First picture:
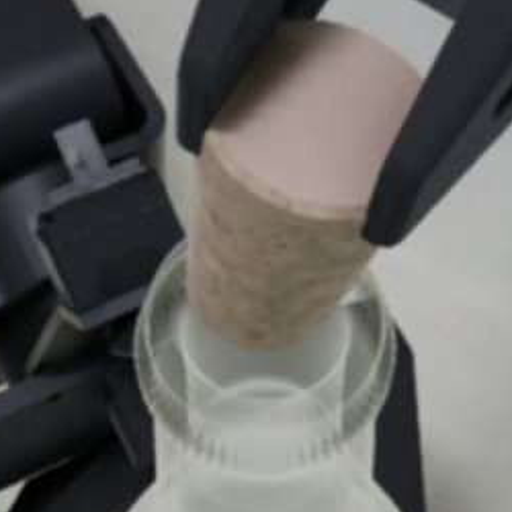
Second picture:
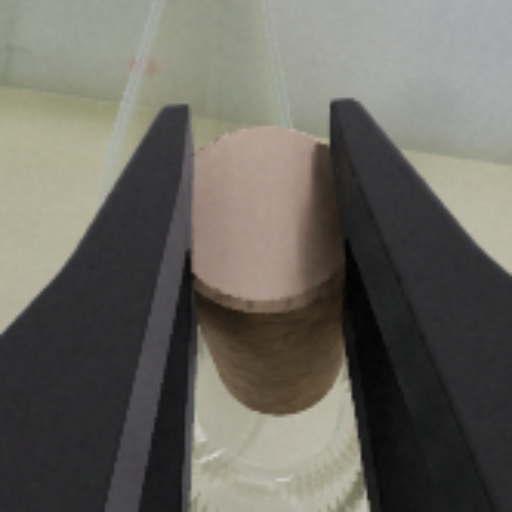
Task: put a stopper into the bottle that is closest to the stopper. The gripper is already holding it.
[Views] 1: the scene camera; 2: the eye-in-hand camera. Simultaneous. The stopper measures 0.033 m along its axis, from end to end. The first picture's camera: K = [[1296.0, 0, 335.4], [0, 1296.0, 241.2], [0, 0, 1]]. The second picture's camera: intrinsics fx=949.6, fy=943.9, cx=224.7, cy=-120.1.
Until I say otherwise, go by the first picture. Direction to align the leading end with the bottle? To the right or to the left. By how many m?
right, 0.001 m
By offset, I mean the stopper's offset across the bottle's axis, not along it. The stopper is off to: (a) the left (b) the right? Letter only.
a
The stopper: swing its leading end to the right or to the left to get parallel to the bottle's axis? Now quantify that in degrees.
right, 10°
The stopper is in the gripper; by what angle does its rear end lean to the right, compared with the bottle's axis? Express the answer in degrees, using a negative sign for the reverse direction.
10
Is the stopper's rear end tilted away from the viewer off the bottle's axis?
yes
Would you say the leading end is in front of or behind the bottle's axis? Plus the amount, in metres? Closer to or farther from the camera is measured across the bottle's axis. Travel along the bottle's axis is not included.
0.000 m
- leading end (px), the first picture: x=259, y=288
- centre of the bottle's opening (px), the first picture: x=265, y=309
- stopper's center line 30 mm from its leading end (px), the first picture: x=317, y=130
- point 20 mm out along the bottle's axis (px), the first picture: x=266, y=222
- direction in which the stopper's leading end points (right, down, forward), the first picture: [-0.23, 0.52, 0.82]
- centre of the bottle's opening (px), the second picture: x=270, y=378
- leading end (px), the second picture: x=278, y=351
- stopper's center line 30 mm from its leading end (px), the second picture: x=265, y=224
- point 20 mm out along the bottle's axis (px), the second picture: x=284, y=284
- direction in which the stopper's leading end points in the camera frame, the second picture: [0.08, 0.78, 0.62]
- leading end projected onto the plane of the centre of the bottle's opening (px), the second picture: x=274, y=375
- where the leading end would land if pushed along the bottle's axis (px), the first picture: x=259, y=309
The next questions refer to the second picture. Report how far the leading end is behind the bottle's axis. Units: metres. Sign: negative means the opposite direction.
0.001
